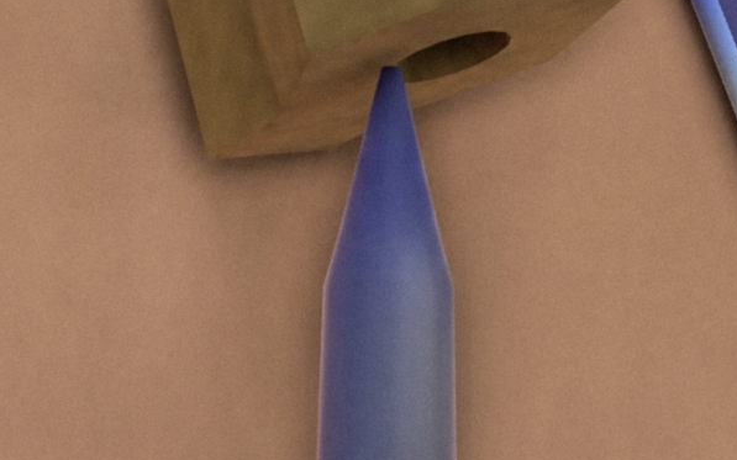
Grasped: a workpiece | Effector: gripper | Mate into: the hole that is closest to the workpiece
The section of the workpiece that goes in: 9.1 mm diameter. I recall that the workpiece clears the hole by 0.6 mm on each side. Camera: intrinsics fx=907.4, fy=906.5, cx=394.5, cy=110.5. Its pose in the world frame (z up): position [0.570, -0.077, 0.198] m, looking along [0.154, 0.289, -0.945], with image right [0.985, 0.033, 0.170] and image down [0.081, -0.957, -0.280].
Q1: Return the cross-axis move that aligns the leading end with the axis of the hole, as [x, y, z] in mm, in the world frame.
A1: [5.6, 1.9, -4.2]

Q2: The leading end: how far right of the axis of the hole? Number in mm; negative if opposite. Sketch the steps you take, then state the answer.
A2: Leading end at (391, 68), hole at (448, 58)
Gap along the axis ≈ 0.9 mm
Pushed straight in, it lands at (387, 56)
Its miss has a component of 57.7 px left
Scale that way ≈ 13.01 px/mm
Offset = 57.7 / 13.01 = 4.4 mm
Answer: -4.4

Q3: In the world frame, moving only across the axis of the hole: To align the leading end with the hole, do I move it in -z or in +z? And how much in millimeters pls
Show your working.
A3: Move right ≈ 4.4 mm, along [0.91, 0.31, 0.29]
Move away from the camera ≈ 5.7 mm, along [0.27, 0.09, -0.96]
z: 4.4 × 0.29 + 5.7 × -0.96 = -4.2 mm
Answer: -z, 4.2 mm

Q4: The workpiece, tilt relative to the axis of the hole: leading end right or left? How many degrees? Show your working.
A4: Leading end at (391, 68)
20 mm back along its center line: (387, 348)
If it were straight, that would be at (474, 335)
The difference has a component of 86.4 px left
At about 14.45 px/mm, that's 86.4 / 14.45 = 6.0 mm
Its tail end leans asin(6.0 / 20) = 17° that way, so its leading end points right
Answer: right, 17°

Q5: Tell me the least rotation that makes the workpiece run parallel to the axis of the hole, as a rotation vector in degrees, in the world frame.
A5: [-5, -2, 17]

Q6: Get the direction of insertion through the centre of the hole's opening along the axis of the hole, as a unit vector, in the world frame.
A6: [-0.32, 0.95, 0.00]

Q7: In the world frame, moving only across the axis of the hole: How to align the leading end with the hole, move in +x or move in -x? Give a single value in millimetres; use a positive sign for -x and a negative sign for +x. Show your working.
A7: Move right ≈ 4.4 mm, along [0.91, 0.31, 0.29]
Move away from the camera ≈ 5.7 mm, along [0.27, 0.09, -0.96]
x: 4.4 × 0.91 + 5.7 × 0.27 = 5.5 mm
Answer: -5.5

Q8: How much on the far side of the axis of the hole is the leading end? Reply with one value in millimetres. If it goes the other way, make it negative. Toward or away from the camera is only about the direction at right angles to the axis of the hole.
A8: -5.7

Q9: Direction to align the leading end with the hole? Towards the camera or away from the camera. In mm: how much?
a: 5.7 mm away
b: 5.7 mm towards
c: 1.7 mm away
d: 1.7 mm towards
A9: a

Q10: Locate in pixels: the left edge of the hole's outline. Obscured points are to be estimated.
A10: (386, 78)

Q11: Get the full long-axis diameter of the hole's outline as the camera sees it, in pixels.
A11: 130 px

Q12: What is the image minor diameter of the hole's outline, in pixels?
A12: 34 px
